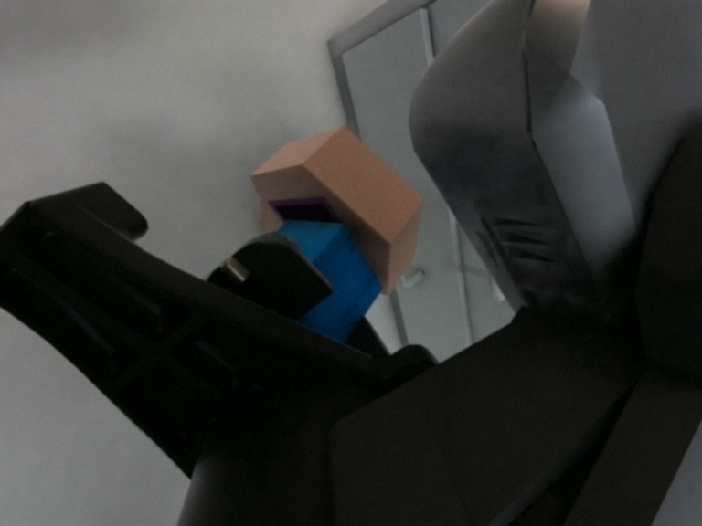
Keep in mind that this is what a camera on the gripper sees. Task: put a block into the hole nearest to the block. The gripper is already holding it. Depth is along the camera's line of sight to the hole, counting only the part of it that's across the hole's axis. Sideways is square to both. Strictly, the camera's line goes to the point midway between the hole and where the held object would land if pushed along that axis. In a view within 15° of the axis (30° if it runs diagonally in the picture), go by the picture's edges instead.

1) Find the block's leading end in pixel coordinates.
(335, 253)
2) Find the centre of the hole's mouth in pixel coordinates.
(320, 238)
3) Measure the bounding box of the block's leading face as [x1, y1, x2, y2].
[287, 219, 384, 288]
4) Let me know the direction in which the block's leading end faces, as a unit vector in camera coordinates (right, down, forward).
[0.55, -0.72, 0.41]
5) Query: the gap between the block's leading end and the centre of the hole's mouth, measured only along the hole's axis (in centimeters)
0.31 cm
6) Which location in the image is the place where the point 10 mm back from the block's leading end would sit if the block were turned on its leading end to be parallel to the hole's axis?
(324, 265)
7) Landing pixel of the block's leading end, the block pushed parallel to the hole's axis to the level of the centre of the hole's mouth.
(338, 249)
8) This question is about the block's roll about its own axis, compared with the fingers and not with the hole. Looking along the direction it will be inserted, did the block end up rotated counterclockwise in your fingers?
No
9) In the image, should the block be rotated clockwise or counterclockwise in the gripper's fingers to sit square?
counterclockwise
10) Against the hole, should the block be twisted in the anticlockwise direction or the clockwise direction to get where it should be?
anticlockwise
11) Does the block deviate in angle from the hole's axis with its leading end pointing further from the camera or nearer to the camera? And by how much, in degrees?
0°
